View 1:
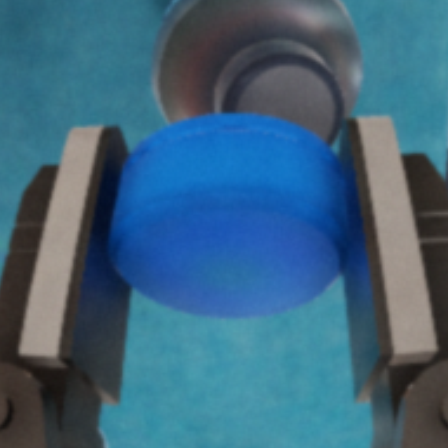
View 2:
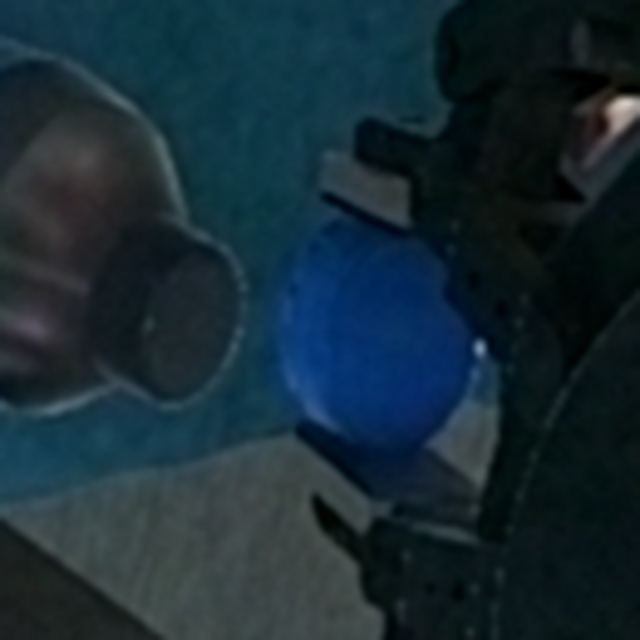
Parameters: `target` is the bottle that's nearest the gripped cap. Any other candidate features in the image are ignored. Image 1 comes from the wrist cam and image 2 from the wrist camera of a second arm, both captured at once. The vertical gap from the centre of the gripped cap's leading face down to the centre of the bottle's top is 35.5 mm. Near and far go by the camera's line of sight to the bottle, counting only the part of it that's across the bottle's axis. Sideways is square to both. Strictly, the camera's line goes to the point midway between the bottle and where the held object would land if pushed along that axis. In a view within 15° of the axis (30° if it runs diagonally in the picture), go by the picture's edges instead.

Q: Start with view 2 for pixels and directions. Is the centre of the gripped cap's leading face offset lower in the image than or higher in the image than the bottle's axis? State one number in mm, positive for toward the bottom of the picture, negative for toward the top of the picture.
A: -14.3
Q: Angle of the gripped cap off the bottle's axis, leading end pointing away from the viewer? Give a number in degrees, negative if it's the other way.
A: 26
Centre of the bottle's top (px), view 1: (285, 117)
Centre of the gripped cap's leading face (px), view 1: (232, 189)
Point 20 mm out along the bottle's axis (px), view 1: (304, 150)
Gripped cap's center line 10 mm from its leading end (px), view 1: (231, 242)
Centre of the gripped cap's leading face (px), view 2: (367, 319)
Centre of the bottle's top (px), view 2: (196, 329)
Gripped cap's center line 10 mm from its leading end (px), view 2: (394, 335)
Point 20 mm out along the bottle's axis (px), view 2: (277, 375)
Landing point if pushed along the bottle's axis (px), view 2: (218, 241)
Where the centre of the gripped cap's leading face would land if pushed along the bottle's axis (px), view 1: (217, 117)
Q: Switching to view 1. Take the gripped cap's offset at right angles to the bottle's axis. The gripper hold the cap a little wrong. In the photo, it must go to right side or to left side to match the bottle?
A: Right side
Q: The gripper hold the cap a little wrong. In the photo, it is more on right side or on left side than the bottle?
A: Left side
